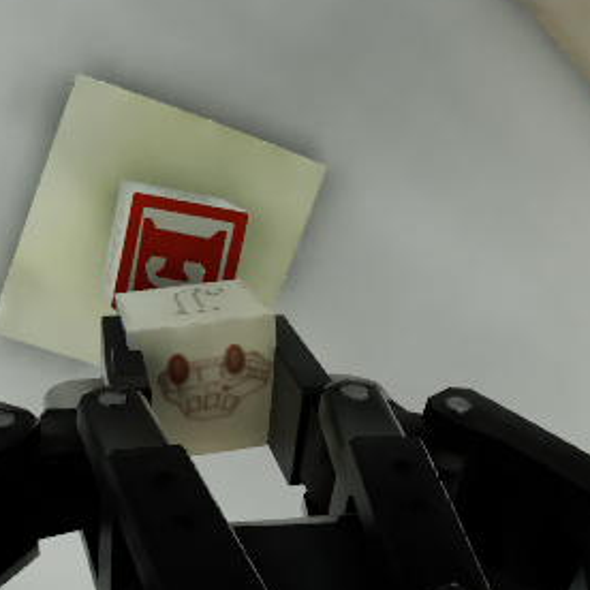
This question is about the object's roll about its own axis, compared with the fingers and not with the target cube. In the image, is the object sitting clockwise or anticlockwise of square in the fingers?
anticlockwise
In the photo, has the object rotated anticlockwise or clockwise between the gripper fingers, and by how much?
It has rotated 7° anticlockwise between the fingers.
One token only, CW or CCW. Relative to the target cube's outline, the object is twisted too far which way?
CCW
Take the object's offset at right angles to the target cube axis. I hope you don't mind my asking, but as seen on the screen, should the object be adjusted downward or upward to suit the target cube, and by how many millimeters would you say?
Upward, 19.0 mm
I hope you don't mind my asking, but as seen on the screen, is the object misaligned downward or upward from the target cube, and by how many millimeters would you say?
Downward, 19.0 mm
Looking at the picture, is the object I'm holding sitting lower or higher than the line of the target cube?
lower
